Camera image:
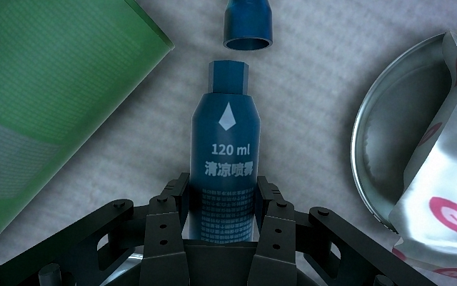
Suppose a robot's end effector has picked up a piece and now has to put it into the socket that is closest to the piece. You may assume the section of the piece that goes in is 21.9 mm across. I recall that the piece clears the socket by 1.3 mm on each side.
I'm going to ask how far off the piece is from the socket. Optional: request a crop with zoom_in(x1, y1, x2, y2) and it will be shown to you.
zoom_in(110, 0, 310, 200)
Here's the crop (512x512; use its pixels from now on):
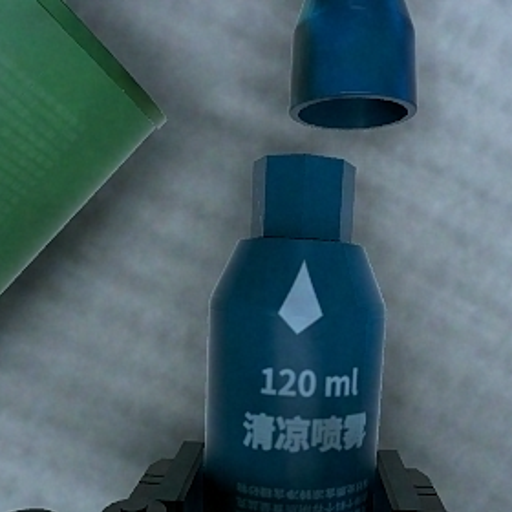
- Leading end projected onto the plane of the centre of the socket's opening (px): (304, 114)
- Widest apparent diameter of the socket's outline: 109 px
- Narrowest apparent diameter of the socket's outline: 31 px
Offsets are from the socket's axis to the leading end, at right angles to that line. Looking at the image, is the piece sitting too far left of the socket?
Yes
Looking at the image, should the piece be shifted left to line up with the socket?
No
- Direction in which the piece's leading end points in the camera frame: [0.05, -0.99, -0.14]
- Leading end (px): (304, 164)
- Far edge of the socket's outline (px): (350, 128)
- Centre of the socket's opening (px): (352, 114)
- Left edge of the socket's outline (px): (297, 115)
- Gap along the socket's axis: 11.0 mm
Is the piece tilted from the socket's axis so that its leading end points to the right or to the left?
Right
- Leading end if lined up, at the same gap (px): (352, 164)
